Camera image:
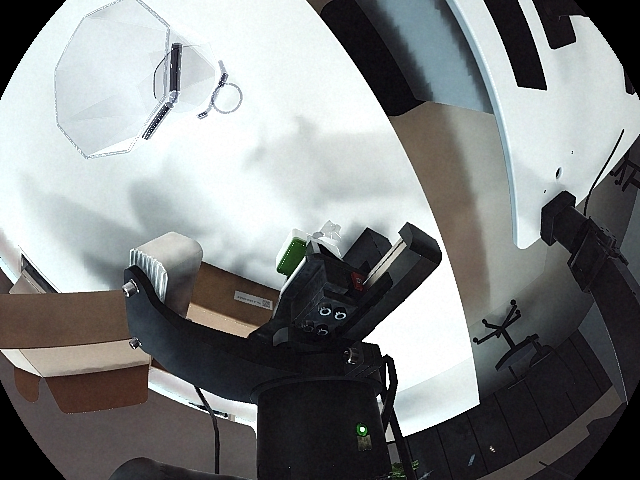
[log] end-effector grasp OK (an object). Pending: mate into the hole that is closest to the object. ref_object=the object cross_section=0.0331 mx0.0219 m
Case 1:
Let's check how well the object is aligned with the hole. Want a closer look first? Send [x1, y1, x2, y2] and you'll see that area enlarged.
[240, 210, 380, 350]
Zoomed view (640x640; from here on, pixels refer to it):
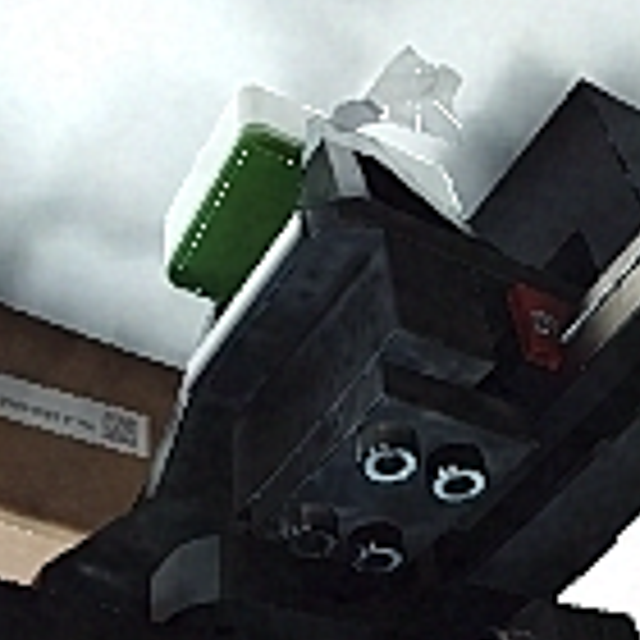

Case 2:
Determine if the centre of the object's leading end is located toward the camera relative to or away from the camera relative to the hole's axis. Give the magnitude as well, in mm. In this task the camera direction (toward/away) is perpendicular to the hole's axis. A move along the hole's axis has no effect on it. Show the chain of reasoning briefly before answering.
Leading end at [416, 267], hole at [542, 320]
Gap along the axis ≈ 31.6 mm
Pushed straight in, it lands at [547, 320]
Its miss has a component of 5.6 px toward the camera
Scale that way ≈ 2.79 px/mm
Offset = 5.6 / 2.79 = 2.0 mm
Answer: 2.0 mm toward

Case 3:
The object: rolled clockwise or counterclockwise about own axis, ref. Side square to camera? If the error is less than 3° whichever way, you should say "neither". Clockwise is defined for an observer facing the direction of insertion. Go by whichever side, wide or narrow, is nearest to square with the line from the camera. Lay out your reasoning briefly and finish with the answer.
Across its leading end, its midline runs from [372, 329] to [462, 201]
Square to the camera, that would run from [383, 347] to [448, 187]
So it's rolled about 28° clockwise
Answer: clockwise

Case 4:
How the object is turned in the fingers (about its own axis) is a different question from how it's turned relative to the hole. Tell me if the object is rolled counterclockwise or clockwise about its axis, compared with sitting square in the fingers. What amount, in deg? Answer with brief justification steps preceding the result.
Across its leading end, its midline runs from [372, 329] to [462, 201]
Square in the fingers, that would run from [371, 323] to [464, 206]
So it's rolled about 7° counterclockwise
Answer: 7° counterclockwise

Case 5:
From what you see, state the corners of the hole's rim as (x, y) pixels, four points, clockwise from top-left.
[579, 225], [610, 301], [503, 415], [482, 336]

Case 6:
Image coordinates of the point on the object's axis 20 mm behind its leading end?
[322, 228]

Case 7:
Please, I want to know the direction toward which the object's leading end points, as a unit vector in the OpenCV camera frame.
[0.85, 0.39, 0.35]

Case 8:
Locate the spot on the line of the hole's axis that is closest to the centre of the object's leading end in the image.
[411, 267]
